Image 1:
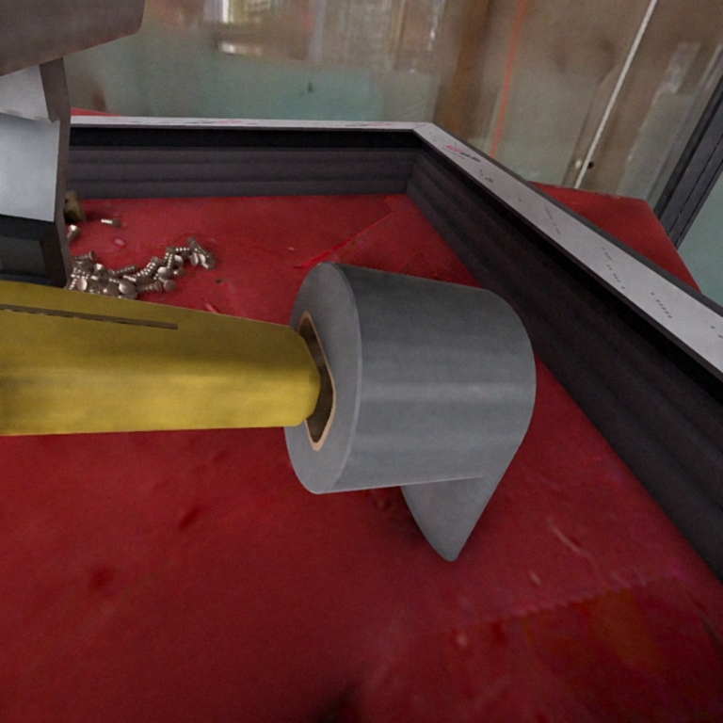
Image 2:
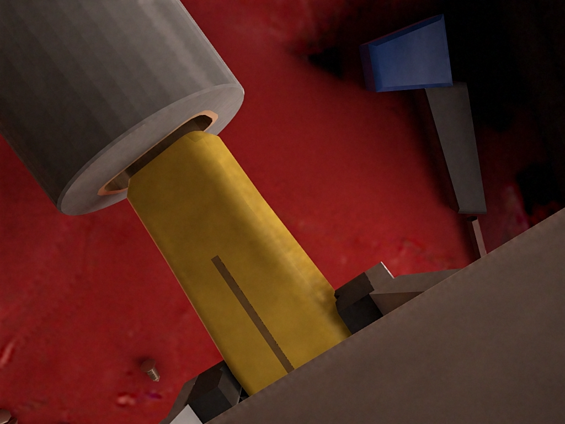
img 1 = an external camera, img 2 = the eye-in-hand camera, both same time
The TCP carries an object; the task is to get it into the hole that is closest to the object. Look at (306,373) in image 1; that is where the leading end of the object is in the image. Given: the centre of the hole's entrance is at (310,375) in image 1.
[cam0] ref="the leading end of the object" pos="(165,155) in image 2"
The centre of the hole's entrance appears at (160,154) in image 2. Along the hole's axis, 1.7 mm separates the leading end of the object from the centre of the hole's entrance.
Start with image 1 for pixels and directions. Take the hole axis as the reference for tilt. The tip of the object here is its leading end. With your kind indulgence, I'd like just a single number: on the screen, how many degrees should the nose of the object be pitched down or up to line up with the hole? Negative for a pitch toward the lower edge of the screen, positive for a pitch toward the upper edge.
+2°
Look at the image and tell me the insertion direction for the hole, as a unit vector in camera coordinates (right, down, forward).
[0.90, 0.05, 0.44]
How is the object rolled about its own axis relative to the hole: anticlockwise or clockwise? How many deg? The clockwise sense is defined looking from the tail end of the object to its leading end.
11° anticlockwise
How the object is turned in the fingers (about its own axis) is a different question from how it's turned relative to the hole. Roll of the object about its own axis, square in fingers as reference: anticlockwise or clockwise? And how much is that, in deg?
12° anticlockwise
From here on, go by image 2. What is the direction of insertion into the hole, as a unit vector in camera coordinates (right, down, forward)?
[-0.59, -0.81, -0.04]
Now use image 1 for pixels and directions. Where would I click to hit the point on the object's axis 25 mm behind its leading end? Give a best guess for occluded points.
(188,365)
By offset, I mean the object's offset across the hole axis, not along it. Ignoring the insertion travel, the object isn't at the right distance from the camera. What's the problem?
It's too close to the camera.
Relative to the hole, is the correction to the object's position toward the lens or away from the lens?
Away from the lens
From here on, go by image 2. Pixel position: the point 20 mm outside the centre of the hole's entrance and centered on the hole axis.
(206,217)
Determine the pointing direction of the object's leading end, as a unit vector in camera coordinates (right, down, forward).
[-0.55, -0.83, -0.04]
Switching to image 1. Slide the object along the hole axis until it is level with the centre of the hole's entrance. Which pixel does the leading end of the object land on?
(313,373)
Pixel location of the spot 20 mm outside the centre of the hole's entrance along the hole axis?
(221,372)
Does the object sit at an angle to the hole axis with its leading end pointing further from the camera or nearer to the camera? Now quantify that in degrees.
2° nearer
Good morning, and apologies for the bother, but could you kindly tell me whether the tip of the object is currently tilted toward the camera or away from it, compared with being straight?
Toward
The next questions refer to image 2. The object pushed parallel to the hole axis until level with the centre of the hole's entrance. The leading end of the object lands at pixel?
(161,150)
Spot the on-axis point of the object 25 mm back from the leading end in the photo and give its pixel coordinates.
(221,238)
